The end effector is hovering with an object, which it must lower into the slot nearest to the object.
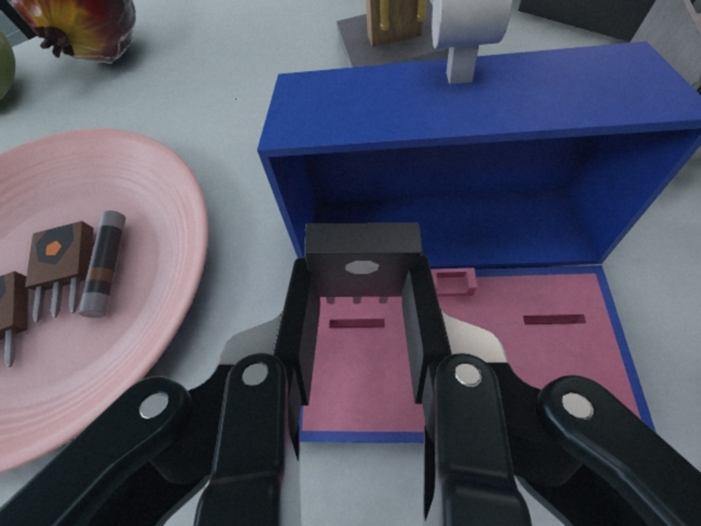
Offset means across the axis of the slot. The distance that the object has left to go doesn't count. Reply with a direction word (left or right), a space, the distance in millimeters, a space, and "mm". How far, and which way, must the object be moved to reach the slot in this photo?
left 2.4 mm
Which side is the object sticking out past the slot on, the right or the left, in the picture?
right
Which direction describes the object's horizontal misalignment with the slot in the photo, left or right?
Right
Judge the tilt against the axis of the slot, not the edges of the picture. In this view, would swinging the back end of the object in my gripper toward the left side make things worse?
No
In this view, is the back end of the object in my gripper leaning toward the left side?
No
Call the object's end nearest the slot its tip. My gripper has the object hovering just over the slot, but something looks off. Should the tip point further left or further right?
Further right.
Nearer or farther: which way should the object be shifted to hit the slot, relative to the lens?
Nearer
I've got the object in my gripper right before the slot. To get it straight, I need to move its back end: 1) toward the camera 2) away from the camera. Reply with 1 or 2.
2
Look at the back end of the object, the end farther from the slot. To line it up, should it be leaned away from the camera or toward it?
Away
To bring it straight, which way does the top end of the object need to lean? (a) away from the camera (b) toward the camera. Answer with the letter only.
a
